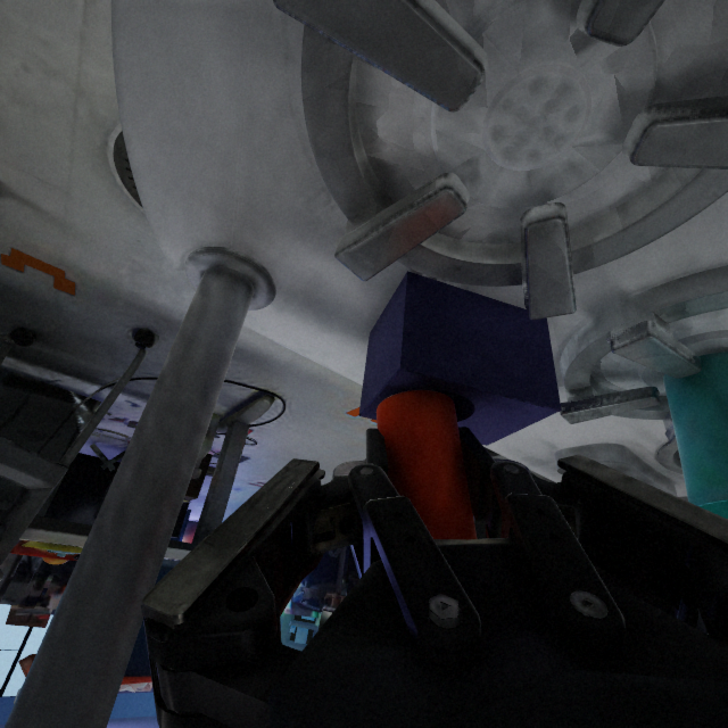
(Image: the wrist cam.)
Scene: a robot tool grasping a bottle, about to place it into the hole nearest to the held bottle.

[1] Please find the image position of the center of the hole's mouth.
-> [432, 408]
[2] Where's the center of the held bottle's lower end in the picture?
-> [414, 406]
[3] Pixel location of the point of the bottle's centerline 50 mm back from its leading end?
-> [427, 526]
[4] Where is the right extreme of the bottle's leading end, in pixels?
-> [453, 403]
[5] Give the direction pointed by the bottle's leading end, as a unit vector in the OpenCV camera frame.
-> [-0.03, -0.85, 0.53]
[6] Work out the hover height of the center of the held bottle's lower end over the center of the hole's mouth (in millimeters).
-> 2.5 mm
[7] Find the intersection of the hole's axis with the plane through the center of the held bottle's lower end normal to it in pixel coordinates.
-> [432, 413]
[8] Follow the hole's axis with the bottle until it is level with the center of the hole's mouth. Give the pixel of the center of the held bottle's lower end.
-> [415, 401]
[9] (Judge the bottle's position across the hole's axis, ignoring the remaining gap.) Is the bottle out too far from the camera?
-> No
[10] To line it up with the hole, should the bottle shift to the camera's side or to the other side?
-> the other side
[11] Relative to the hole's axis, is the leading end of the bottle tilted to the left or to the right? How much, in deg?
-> Left, 8°
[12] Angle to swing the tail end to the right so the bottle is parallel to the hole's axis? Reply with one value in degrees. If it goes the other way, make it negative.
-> -8
